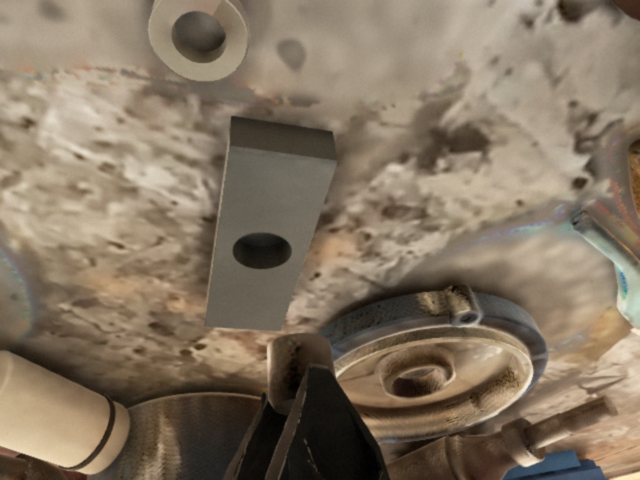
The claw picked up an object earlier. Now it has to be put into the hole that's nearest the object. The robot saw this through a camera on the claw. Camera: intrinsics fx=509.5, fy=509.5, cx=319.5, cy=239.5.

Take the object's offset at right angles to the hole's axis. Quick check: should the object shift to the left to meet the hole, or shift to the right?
It should shift to the left.
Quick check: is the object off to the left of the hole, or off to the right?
It's off to the right.
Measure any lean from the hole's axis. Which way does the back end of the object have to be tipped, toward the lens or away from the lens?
Toward the lens
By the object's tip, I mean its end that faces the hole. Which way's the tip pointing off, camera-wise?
Toward the camera.
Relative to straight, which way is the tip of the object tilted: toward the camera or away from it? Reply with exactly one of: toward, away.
toward
